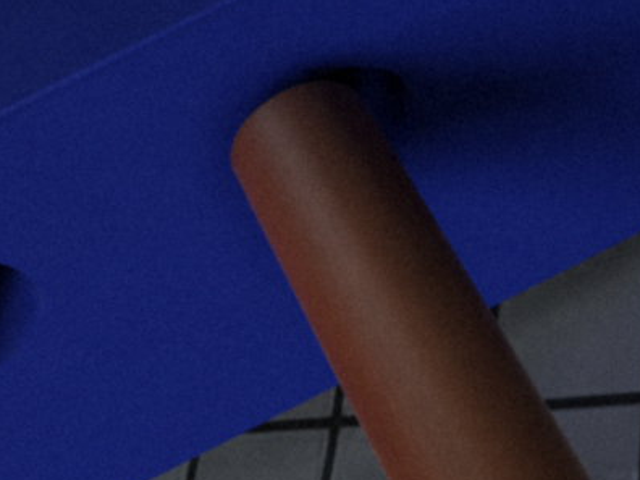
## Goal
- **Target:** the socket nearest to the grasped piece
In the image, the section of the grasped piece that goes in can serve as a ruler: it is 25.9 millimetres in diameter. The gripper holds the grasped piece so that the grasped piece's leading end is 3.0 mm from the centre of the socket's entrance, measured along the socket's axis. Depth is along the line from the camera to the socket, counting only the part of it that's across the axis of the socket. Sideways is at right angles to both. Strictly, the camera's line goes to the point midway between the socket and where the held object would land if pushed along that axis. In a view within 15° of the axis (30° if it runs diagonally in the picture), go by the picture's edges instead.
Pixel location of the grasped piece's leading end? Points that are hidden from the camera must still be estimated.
[297, 133]
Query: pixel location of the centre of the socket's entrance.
[343, 130]
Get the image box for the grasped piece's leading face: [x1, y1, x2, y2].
[228, 77, 364, 185]
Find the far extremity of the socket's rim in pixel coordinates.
[368, 178]
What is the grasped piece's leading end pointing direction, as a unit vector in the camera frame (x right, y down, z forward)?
[-0.40, -0.71, 0.58]
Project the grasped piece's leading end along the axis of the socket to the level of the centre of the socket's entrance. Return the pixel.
[291, 123]
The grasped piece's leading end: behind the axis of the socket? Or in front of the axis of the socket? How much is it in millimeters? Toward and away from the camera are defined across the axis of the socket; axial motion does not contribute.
7.6 mm in front
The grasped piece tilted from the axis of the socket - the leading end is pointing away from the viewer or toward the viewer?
toward
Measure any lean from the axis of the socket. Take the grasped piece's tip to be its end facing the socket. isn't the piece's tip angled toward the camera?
yes
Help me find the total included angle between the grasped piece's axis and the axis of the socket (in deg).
7.9
